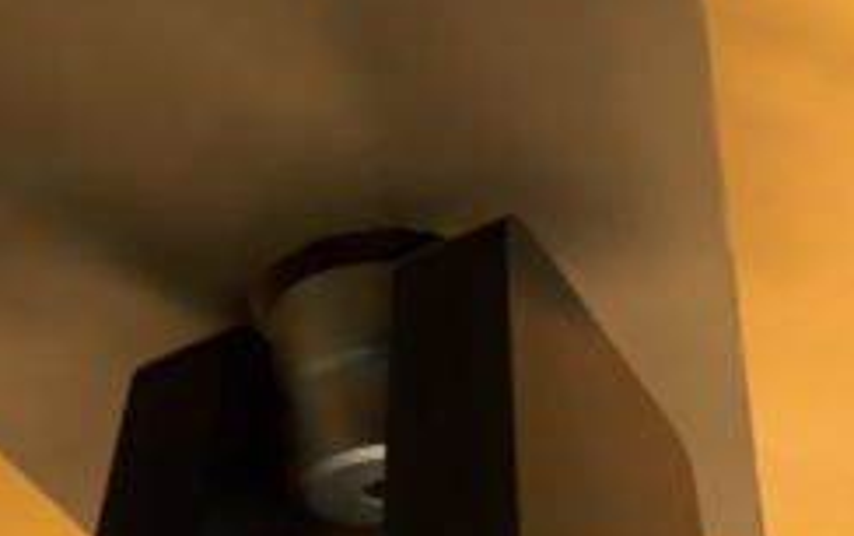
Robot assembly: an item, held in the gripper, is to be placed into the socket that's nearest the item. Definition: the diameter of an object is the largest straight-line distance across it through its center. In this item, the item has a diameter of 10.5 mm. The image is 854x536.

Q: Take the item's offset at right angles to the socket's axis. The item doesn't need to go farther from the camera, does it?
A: Yes, it does.
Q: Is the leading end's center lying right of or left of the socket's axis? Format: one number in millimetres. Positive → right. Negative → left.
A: -0.3
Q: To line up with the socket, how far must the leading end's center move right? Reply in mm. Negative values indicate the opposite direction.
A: 0.3
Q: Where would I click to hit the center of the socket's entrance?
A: (366, 291)
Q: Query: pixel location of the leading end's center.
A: (363, 309)
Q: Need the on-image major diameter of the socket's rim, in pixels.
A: 233 px
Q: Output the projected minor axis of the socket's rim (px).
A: 115 px
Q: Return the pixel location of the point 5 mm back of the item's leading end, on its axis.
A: (373, 389)
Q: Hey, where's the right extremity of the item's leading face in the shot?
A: (457, 296)
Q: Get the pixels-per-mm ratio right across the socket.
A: 16.8
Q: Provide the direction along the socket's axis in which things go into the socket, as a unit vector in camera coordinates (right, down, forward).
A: [-0.11, -0.81, 0.58]
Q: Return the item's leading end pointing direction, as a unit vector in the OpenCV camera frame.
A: [-0.09, -0.80, 0.59]
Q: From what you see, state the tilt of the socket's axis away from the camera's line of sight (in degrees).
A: 60 deg
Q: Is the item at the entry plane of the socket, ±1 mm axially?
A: No
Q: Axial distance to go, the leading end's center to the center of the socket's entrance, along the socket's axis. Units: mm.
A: 3.9 mm
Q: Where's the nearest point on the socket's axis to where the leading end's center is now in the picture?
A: (375, 349)
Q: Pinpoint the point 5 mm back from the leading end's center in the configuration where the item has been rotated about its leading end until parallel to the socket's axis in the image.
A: (375, 389)
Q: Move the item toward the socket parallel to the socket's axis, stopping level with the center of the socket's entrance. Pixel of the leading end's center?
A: (354, 249)
